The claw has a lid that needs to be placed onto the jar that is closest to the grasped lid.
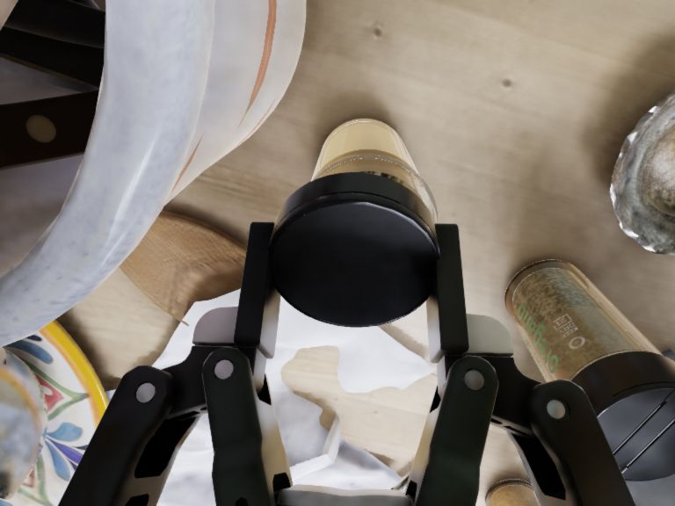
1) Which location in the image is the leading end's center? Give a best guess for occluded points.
(354,243)
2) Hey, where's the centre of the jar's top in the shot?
(367,233)
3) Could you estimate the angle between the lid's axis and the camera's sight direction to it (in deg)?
39
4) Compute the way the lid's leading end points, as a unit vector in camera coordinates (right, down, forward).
[0.07, -0.65, 0.76]
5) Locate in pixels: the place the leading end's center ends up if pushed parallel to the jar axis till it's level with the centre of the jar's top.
(354,232)
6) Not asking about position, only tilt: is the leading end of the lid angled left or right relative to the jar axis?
right
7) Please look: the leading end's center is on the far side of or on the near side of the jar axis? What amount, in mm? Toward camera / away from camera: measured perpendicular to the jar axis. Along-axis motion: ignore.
0.3 mm to the near side
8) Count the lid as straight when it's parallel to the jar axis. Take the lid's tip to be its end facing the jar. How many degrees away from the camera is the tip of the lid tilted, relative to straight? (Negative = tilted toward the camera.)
-15°
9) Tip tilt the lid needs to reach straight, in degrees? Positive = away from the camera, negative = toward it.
+15°
